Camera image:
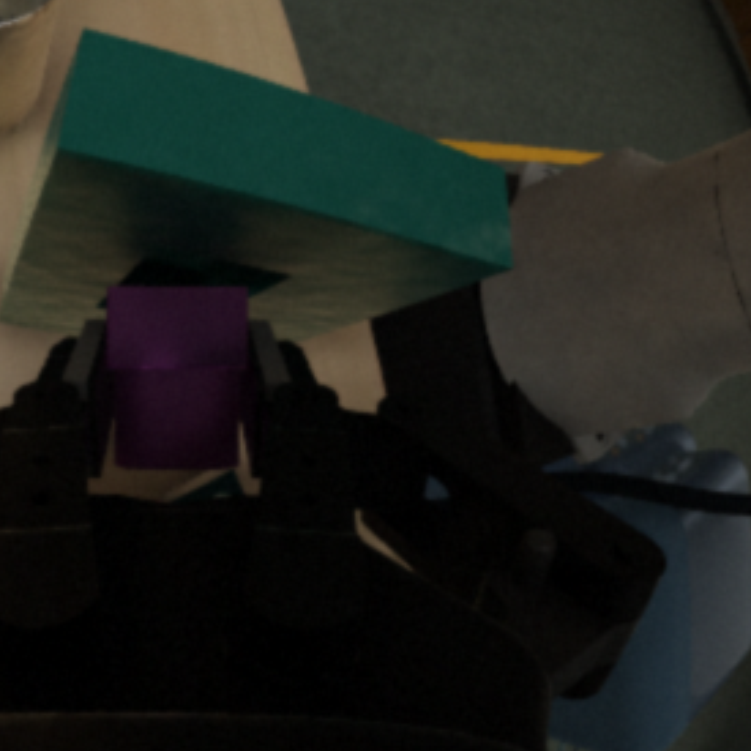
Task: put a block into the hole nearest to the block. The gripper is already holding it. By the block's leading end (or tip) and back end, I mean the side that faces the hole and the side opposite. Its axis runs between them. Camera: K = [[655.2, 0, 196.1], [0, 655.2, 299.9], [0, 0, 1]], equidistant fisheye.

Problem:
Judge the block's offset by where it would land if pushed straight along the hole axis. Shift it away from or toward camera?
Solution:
Away
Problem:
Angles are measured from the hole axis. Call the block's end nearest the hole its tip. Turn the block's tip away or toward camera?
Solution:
away
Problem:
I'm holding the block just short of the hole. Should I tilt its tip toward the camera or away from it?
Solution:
Away from the camera.
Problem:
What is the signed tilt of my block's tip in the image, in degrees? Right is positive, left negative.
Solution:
-6°
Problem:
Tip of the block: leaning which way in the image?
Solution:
Left
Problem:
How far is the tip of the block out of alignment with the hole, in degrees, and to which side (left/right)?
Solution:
6 degrees, left
